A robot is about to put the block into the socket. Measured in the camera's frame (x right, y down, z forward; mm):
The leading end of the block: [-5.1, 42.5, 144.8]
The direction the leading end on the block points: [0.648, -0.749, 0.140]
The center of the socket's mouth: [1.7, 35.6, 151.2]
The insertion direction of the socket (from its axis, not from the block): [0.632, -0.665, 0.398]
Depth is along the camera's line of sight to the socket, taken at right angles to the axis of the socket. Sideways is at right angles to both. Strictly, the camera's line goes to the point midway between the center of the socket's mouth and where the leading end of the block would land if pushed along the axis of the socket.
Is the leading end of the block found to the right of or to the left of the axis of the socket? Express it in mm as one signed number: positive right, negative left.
0
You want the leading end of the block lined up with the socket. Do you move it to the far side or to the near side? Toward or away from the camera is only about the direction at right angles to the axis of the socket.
Far side
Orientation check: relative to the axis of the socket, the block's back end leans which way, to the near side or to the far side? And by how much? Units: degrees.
Far side, 16 degrees
